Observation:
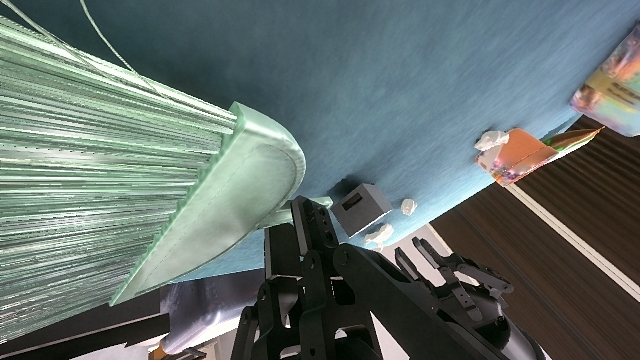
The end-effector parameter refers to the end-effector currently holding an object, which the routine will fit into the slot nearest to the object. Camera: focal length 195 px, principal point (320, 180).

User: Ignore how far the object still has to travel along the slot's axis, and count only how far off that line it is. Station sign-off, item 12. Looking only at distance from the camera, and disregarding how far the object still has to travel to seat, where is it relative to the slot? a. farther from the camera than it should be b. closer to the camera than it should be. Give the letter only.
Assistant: a

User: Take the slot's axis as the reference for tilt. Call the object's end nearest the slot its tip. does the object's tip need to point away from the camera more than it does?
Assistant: yes

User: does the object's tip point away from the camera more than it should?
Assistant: no

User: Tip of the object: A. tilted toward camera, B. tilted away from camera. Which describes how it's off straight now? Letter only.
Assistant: A
